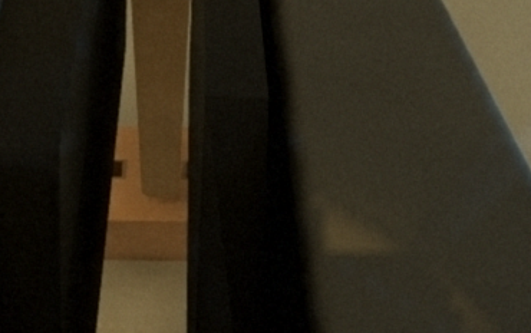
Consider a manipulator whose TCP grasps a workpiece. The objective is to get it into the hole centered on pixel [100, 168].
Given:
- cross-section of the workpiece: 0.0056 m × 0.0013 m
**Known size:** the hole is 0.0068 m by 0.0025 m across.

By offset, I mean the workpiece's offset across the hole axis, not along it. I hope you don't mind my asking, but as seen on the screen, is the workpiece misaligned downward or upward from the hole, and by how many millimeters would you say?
Downward, 4 mm
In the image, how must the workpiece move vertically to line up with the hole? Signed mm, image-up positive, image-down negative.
+4 mm
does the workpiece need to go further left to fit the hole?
yes
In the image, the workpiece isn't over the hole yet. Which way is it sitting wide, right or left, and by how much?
Right, 10 mm
